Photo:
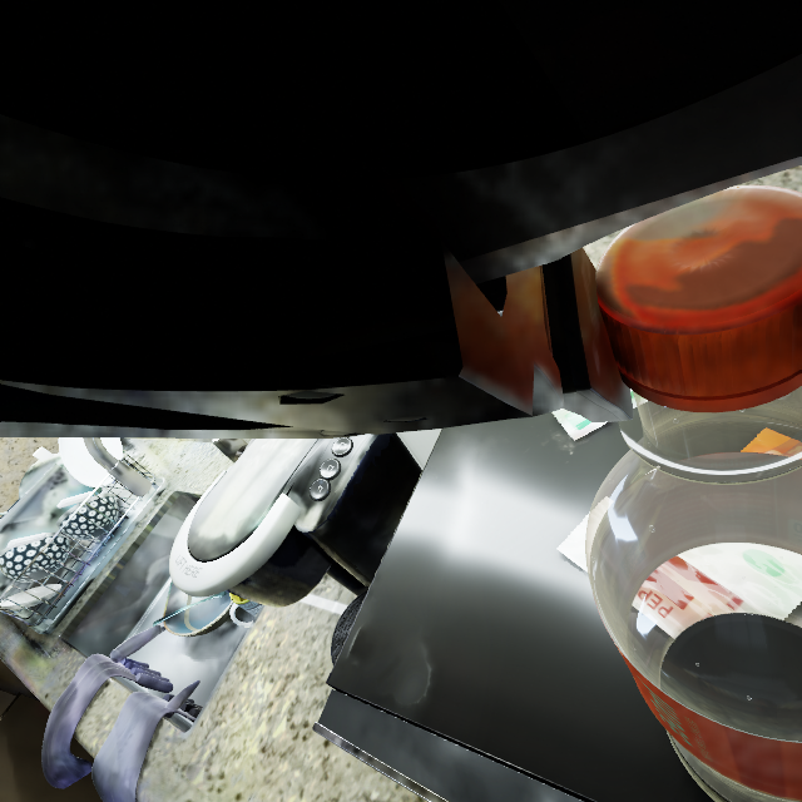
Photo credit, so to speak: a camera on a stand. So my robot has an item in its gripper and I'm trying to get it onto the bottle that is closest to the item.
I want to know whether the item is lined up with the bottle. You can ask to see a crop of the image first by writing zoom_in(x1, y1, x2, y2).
zoom_in(372, 130, 802, 560)
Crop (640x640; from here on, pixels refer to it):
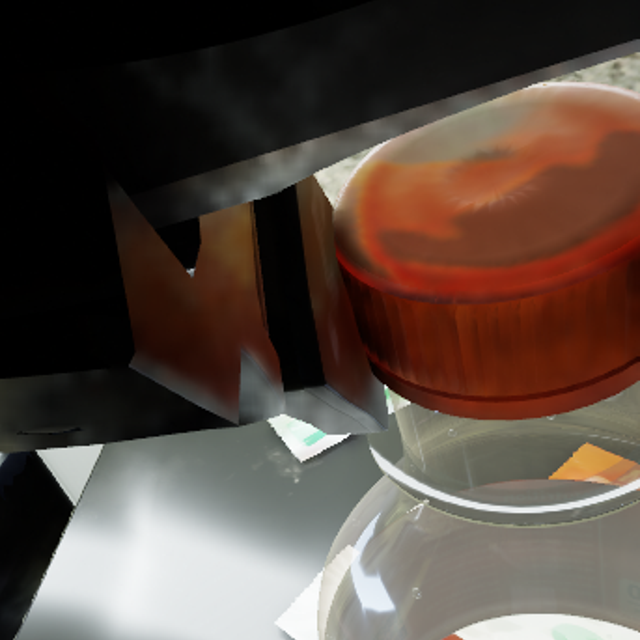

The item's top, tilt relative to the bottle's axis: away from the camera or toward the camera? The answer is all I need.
Toward

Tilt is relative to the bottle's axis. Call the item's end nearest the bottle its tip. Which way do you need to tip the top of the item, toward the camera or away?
away

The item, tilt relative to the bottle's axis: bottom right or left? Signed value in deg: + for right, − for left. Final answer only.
-1

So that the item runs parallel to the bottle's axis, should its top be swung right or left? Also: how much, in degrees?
Left, 1 degree

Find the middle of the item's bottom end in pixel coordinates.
[506, 305]

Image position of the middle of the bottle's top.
[515, 402]

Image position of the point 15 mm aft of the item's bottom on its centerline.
[493, 194]

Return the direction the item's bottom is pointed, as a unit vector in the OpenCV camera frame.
[0.48, 0.59, 0.65]

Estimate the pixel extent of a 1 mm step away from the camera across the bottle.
6.3

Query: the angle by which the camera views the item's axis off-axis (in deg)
43 degrees

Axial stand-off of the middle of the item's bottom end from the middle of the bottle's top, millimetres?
14.8 mm

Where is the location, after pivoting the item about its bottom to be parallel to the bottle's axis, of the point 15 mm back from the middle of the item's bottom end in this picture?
[487, 184]

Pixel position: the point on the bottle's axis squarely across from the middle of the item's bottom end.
[500, 307]

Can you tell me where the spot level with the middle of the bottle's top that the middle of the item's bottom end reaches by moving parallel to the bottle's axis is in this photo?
[520, 401]
